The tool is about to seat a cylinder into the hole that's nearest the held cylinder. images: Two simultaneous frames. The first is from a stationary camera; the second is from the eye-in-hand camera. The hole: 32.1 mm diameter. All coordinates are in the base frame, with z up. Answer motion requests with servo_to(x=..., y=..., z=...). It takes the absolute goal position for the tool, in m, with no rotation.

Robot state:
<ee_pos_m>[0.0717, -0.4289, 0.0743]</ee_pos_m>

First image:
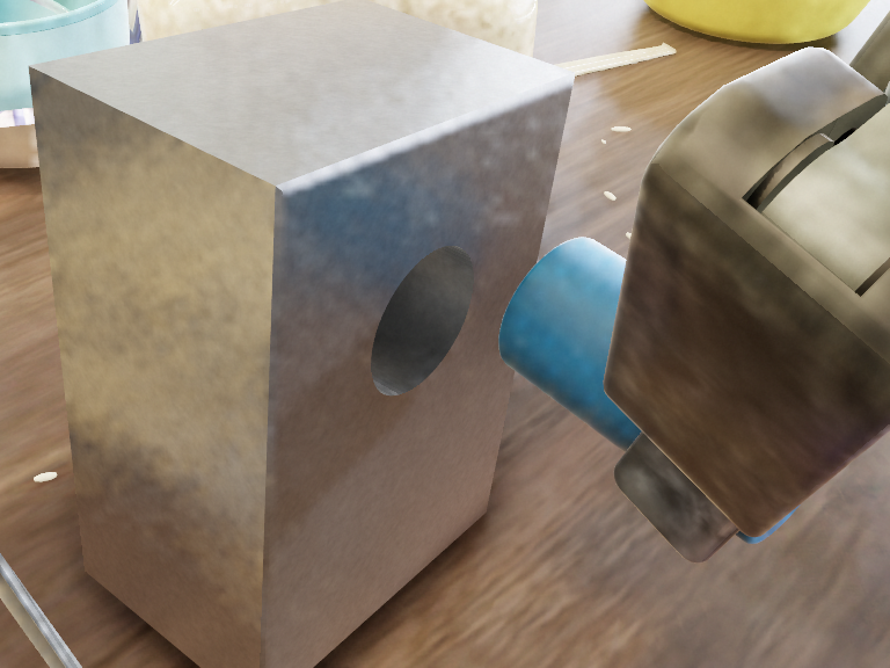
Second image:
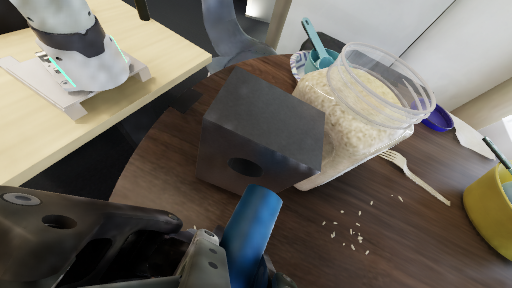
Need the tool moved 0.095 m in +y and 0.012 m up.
servo_to(x=0.0717, y=-0.3339, z=0.0863)
